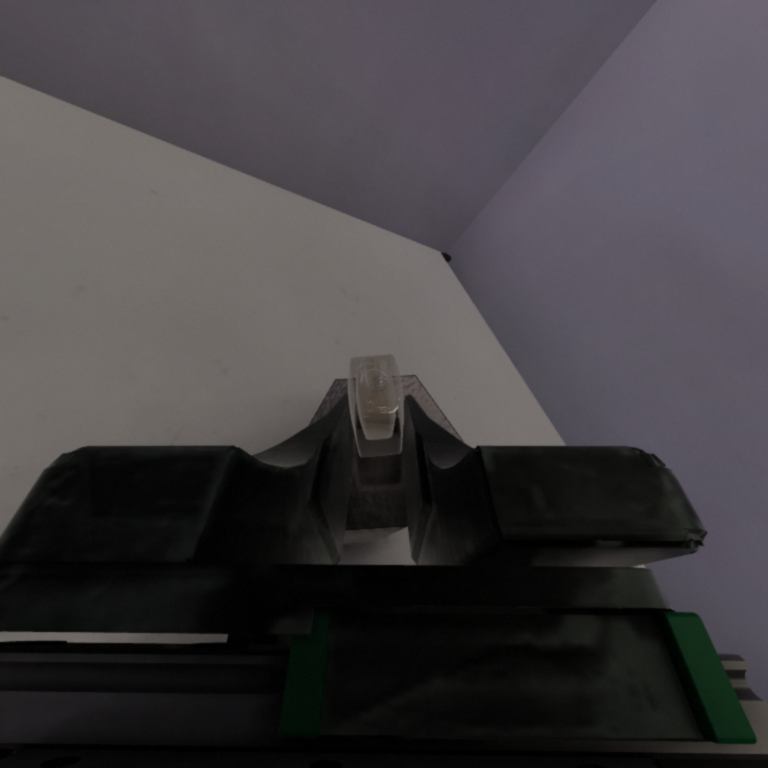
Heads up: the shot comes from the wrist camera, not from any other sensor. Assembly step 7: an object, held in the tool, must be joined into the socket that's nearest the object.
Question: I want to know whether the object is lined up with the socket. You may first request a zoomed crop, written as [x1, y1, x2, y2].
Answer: [310, 330, 490, 510]
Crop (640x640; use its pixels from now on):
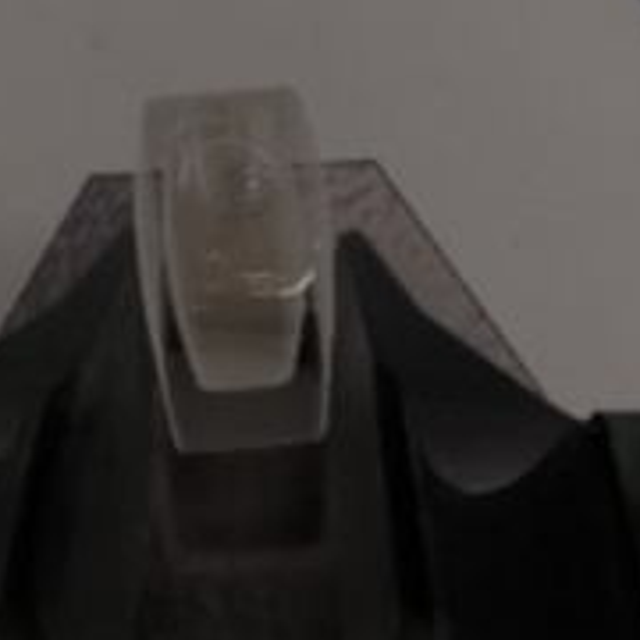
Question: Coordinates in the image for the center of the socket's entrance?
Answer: [246, 416]
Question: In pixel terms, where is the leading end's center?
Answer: [240, 332]
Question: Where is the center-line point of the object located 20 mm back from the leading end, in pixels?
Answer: [234, 258]
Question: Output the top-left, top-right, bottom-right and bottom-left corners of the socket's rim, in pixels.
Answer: [160, 297], [318, 288], [337, 543], [169, 554]
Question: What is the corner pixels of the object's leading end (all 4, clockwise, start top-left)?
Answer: [156, 234], [304, 220], [334, 443], [168, 459]
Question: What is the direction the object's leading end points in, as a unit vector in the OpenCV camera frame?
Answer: [0.02, 0.54, 0.84]
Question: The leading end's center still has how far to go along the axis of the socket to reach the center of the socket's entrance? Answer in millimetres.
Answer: Unclear when looking along the axis: roughly 0 to 12 mm. A look from the side would settle it.
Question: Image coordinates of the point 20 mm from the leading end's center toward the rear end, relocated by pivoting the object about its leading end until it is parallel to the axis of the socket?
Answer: [239, 301]
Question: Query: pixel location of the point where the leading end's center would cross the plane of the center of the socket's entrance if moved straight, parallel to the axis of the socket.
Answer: [240, 339]
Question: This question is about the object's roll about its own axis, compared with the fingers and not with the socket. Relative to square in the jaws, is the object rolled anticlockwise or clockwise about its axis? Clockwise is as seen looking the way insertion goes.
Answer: Anticlockwise
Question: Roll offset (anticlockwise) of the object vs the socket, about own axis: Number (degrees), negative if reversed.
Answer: 2
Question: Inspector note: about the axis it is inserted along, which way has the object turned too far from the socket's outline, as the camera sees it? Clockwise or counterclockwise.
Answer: counterclockwise
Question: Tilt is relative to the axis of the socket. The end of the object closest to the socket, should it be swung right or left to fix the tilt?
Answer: It should be swung left.
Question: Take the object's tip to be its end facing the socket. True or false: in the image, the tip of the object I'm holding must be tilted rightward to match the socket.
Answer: False
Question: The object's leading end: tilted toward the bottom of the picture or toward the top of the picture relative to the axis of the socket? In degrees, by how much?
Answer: 15° down
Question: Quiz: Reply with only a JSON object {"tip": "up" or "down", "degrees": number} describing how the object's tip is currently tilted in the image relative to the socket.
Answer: {"tip": "down", "degrees": 15}
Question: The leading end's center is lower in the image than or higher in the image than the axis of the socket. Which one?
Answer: Higher
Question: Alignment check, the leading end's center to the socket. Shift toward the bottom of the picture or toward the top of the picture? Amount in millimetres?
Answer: 11 mm down
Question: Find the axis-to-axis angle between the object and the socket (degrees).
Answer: 15
